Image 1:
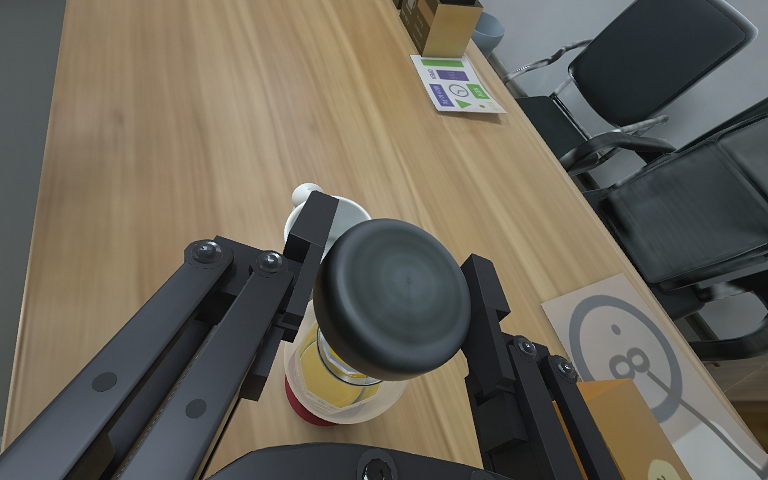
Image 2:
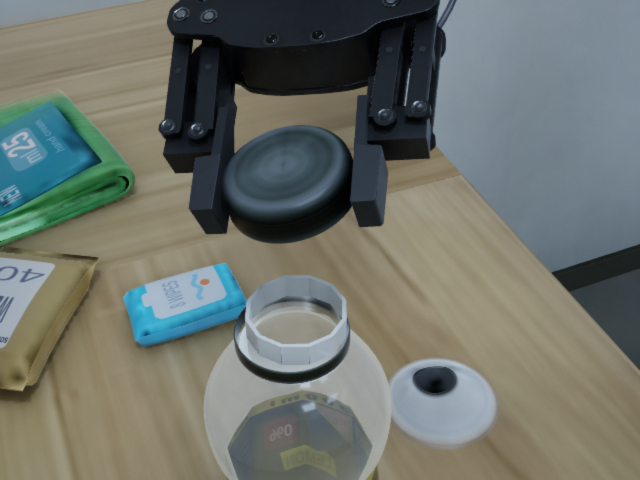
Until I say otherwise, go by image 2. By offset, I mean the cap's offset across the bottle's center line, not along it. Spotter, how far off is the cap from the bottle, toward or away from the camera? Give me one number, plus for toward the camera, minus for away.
-2.7 mm
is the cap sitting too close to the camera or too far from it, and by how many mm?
too far from the camera, 2.7 mm
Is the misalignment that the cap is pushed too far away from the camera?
Yes
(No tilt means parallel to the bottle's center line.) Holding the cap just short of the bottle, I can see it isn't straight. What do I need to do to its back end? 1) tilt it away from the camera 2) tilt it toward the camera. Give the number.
1
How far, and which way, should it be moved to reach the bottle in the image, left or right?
0.9 mm left
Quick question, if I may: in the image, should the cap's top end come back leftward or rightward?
It should come back 12.8° rightward.
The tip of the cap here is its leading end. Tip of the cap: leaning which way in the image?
Right
